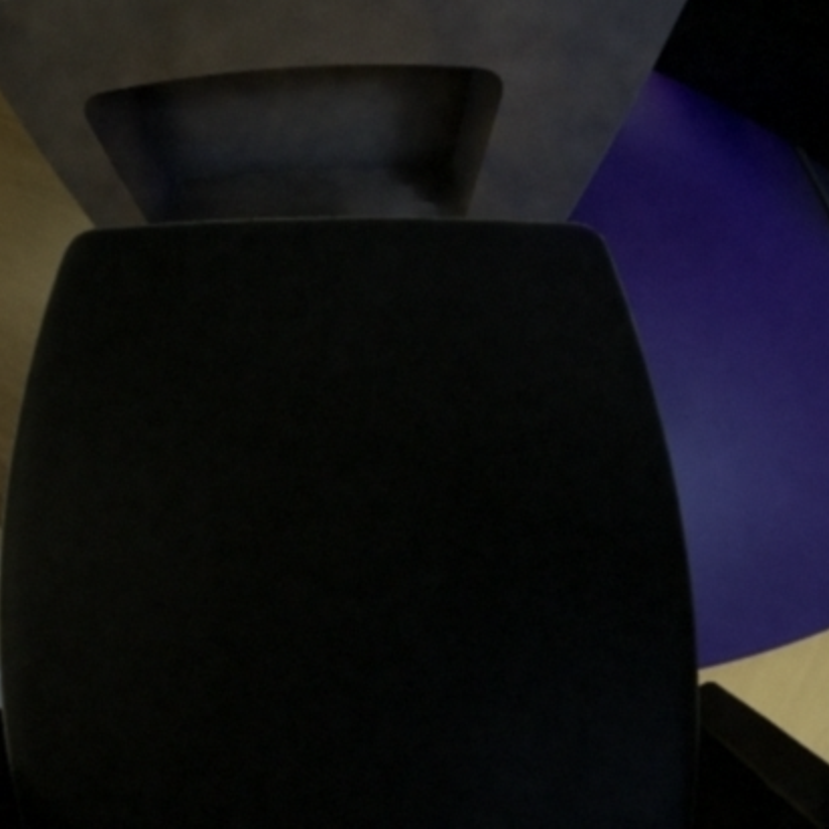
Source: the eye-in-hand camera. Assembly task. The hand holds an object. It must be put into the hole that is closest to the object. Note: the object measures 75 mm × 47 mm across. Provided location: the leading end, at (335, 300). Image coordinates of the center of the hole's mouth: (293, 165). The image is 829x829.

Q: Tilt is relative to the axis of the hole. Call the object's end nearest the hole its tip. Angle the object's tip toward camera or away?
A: toward

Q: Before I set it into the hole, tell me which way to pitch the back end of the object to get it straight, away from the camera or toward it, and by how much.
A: Away from the camera by 5°

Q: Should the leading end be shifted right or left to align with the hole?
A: Left

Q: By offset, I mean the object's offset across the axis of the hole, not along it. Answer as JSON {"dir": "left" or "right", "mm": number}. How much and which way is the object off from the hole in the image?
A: {"dir": "right", "mm": 8.4}

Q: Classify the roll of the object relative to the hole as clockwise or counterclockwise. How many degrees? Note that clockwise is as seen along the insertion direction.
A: Clockwise, 2 deg

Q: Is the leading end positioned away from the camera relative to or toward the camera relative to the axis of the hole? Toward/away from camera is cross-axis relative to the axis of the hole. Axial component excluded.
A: Toward

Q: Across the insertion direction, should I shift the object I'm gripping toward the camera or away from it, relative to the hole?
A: I should shift it away from the camera.
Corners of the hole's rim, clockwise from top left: (75, 98), (509, 70), (461, 229), (159, 240)
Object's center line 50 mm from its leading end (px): (345, 631)
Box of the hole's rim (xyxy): [75, 70, 509, 240]
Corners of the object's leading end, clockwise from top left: (74, 222), (595, 215), (507, 352), (168, 358)
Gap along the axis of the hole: 31.1 mm
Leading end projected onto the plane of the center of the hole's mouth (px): (336, 159)
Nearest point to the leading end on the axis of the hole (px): (284, 305)
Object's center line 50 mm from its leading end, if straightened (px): (344, 625)
